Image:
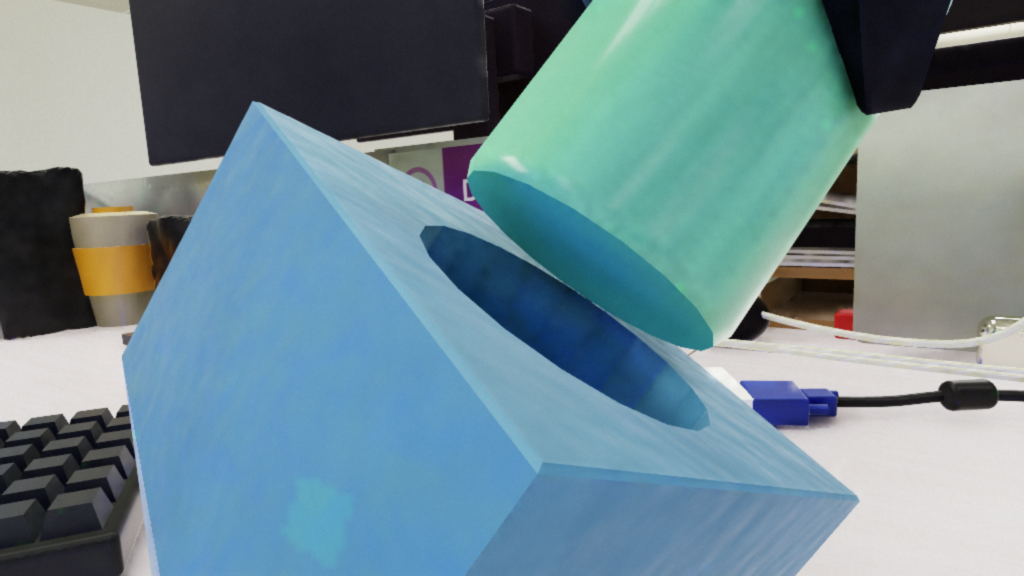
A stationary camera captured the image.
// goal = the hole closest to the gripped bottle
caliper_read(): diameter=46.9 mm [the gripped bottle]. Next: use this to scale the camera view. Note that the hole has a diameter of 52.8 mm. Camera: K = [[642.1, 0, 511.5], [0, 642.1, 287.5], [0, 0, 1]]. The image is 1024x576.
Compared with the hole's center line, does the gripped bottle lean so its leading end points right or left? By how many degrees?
1 degree left

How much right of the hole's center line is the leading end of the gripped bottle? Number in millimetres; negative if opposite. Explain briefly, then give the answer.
Leading end at [584, 265], hole at [566, 317]
Gap along the axis ≈ 8.7 mm
Pushed straight in, it lands at [553, 310]
Its miss has a component of 14.8 px left
Scale that way ≈ 6.35 px/mm
Offset = 14.8 / 6.35 = 2.3 mm
So: -2.3

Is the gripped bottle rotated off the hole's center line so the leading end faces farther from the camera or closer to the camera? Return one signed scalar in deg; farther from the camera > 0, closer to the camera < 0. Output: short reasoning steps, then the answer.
If it were straight, the gripped bottle would be seen about 83° from end-on
It's seen about 103° from end-on
Its rear end leans 103 - 83 = 20° farther from the camera, so its leading end points closer to the camera
So: -20

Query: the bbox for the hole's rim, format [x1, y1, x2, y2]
[422, 225, 708, 431]

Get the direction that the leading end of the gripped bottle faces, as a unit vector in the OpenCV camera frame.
[-0.59, 0.80, -0.13]

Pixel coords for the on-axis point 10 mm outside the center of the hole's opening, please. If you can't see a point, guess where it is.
[602, 265]

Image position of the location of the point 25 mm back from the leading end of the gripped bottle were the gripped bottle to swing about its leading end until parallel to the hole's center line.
[679, 123]
